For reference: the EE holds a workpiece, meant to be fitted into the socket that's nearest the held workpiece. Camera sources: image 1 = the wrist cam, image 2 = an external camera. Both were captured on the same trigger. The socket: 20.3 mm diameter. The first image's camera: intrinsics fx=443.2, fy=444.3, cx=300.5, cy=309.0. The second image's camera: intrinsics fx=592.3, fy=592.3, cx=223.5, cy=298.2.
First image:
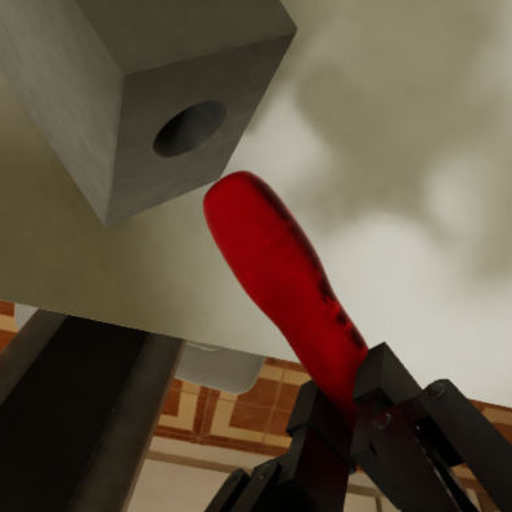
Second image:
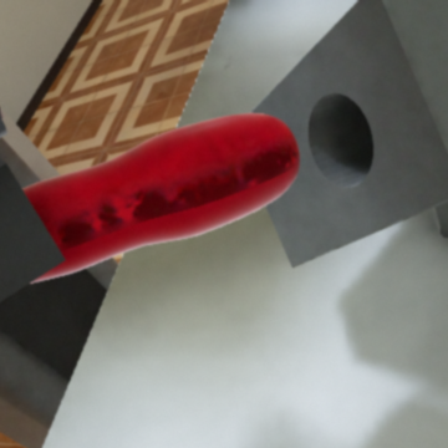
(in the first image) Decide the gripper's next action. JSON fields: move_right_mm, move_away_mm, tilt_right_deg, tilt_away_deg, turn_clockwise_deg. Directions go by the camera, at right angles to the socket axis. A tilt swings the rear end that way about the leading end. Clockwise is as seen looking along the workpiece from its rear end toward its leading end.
{"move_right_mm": 0.3, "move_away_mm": 2.7, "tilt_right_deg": 0, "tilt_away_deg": -1, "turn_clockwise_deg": 0}
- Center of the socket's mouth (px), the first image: [190, 130]
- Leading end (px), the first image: [222, 181]
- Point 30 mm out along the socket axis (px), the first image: [259, 235]
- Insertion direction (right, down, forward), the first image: [-0.55, -0.84, -0.03]
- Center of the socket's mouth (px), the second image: [338, 141]
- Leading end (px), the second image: [285, 148]
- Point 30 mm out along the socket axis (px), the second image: [224, 180]
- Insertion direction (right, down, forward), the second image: [0.83, -0.36, 0.43]
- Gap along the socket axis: 15.2 mm
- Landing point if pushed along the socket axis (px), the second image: [341, 130]
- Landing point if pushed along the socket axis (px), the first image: [187, 126]
